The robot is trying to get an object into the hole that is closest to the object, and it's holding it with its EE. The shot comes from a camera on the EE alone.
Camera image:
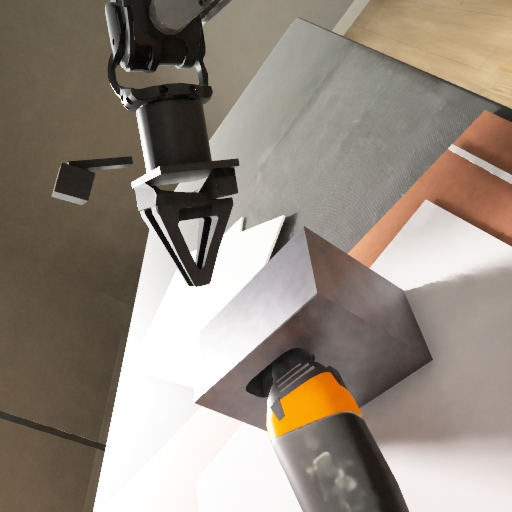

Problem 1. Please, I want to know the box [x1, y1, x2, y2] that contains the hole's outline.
[245, 347, 314, 397]
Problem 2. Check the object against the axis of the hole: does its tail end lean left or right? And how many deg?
Right, 12.5°
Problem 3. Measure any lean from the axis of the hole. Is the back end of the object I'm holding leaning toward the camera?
Yes.
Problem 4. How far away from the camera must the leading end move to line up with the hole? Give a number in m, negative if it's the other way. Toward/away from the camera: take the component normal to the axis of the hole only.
0.0067
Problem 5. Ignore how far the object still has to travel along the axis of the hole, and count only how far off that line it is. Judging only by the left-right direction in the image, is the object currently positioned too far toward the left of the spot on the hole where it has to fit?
No
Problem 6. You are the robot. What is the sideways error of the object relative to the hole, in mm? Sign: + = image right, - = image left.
+7.5 mm
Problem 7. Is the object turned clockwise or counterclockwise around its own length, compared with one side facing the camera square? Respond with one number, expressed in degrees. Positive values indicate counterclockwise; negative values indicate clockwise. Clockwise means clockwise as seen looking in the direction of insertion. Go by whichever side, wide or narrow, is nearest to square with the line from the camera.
27.2
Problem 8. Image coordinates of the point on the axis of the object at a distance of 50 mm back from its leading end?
[328, 463]
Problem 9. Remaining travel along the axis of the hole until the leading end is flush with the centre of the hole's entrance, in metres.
0.0060 m
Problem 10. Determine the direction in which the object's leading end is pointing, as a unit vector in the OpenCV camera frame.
[-0.24, -0.56, 0.79]
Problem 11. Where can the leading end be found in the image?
[293, 374]
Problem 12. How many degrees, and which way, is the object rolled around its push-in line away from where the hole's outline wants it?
9.1° clockwise.
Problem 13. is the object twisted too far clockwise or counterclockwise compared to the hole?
clockwise
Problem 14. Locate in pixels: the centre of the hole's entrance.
[278, 373]
